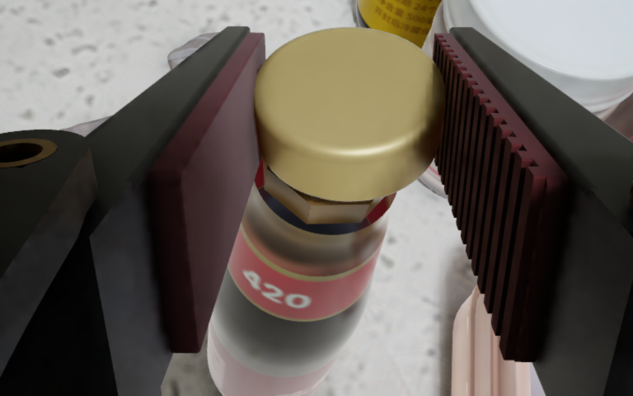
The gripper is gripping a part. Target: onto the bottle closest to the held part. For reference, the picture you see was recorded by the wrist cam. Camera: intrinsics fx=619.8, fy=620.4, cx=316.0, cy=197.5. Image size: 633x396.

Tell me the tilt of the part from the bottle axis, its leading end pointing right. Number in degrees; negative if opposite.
12
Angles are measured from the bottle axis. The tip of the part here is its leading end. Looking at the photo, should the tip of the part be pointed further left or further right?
It should be pointed further left.
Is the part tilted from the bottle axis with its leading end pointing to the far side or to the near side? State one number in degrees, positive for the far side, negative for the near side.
-9
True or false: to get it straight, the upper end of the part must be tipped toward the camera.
True
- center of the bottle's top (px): (333, 143)
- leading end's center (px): (347, 132)
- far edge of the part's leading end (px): (369, 74)
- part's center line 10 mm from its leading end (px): (348, 91)
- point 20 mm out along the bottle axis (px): (353, 79)
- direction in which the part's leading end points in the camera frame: [0.02, 0.63, 0.78]
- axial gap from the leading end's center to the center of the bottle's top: 0.48 cm
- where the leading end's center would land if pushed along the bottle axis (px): (343, 145)
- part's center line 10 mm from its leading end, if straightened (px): (358, 100)
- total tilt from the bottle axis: 15 degrees
